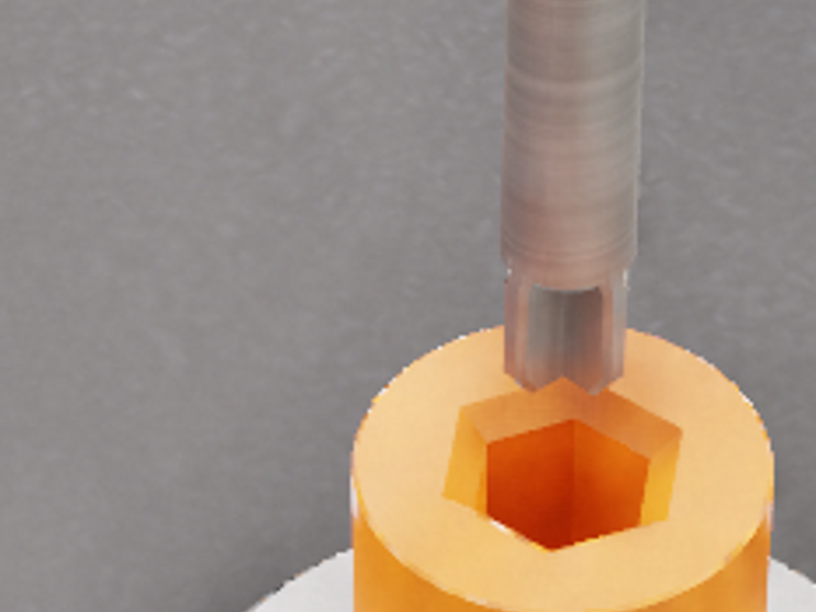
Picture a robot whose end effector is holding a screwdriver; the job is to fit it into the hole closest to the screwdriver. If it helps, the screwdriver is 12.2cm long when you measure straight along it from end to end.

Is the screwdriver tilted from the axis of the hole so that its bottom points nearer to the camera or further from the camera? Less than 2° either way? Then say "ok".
Nearer
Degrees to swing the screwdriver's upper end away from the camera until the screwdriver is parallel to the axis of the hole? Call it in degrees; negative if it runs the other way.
-6
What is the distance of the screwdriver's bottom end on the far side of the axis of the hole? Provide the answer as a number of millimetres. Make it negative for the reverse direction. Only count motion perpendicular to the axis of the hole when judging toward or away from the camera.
7
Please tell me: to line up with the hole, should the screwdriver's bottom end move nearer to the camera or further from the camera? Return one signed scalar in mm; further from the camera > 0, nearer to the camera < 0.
-7
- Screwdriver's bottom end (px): (563, 367)
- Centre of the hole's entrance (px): (563, 463)
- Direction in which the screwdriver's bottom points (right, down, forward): [-0.03, 0.79, 0.61]
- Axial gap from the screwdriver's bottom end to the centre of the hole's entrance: 2 mm
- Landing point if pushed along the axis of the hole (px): (563, 389)
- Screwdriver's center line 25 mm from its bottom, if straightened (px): (570, 90)
